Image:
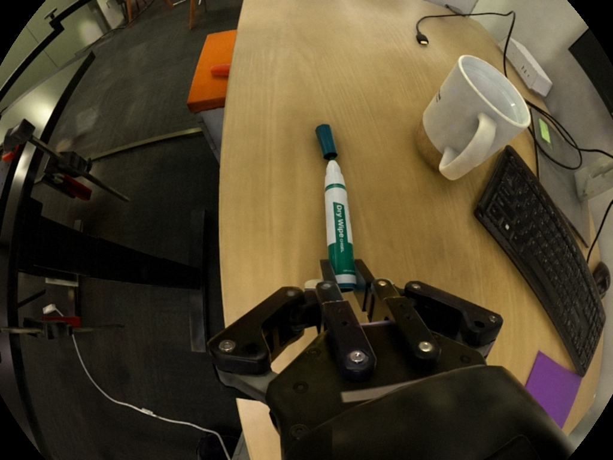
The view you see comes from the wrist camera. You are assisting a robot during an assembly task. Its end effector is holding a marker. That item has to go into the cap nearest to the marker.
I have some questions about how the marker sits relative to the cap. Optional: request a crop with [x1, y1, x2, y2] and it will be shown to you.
[280, 110, 380, 210]
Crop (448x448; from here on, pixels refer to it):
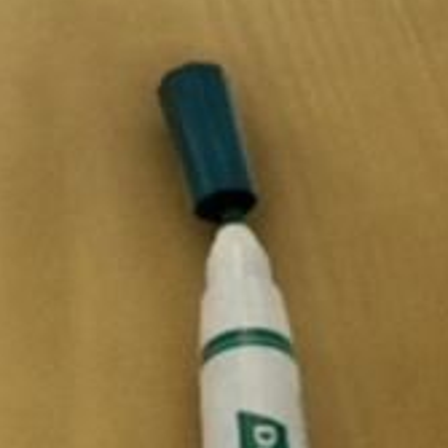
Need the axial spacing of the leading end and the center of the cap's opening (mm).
7.4 mm
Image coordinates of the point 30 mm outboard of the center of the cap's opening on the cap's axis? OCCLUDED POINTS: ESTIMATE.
(256, 327)
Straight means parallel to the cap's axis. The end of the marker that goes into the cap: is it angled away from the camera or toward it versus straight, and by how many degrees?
Away from the camera, 13°
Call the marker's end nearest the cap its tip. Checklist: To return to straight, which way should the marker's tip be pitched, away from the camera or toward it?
The tip should be pitched 13° toward the camera.
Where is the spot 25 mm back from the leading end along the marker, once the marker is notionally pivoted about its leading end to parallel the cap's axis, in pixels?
(258, 317)
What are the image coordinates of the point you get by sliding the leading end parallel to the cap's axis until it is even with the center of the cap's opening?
(223, 181)
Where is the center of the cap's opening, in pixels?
(225, 205)
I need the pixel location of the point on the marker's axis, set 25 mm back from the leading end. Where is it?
(241, 305)
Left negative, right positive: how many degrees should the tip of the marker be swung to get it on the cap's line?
-6°
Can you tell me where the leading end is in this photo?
(231, 211)
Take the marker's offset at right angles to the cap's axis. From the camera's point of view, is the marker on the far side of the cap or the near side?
The near side
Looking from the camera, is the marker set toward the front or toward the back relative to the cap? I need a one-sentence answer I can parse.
It is set toward the front.
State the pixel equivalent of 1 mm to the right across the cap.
4.6
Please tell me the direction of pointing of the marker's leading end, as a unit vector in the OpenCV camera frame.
[-0.01, -0.90, 0.45]
